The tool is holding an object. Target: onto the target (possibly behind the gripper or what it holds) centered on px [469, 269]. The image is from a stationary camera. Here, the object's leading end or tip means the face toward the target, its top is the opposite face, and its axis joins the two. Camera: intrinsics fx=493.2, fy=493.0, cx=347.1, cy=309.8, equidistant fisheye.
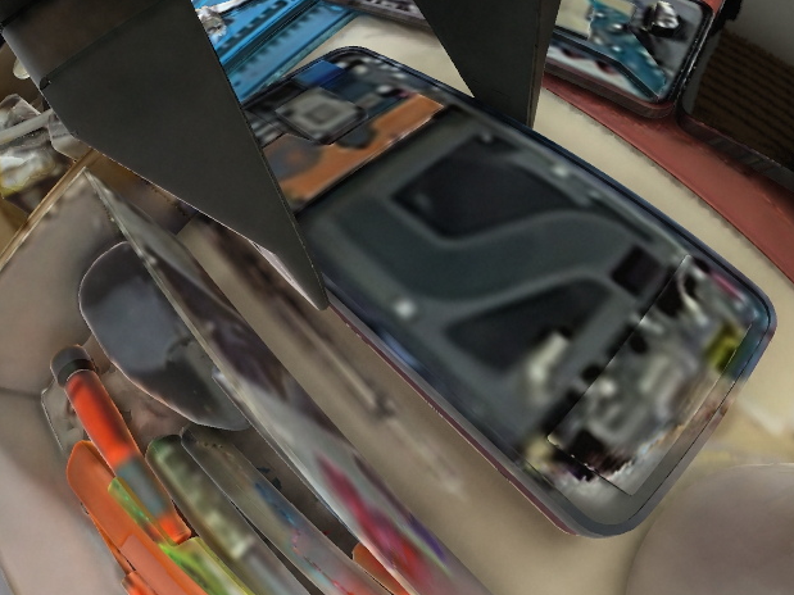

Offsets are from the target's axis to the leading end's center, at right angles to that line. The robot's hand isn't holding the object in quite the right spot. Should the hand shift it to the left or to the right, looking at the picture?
It should shift it to the right.

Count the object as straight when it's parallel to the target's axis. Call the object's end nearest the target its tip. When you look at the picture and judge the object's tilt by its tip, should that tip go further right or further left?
The tip should go further right.

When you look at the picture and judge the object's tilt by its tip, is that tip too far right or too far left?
The tip is too far left.

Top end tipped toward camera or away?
away

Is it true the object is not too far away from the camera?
No

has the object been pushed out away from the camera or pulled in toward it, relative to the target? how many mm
pushed out away from the camera, 4.1 mm
